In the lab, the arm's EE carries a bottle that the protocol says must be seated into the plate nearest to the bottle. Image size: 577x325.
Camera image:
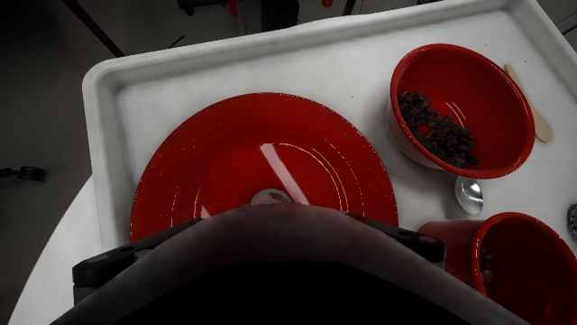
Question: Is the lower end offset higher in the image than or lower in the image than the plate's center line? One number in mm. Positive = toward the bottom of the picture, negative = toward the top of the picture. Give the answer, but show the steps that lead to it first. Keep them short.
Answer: Lower end at (271, 211), plate at (273, 207)
Gap along the axis ≈ 5.9 mm
Pushed straight in, it lands at (271, 211)
Its miss has a component of 3.5 px toward the bottom of the picture
Scale that way ≈ 1.0 px/mm
Offset = 3.5 / 1.0 = 3.5 mm
So: 3.5

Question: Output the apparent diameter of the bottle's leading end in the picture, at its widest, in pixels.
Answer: 46 px

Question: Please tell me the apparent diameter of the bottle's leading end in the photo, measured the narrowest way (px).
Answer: 44 px

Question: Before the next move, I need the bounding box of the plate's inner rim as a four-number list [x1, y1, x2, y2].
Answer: [176, 125, 360, 314]
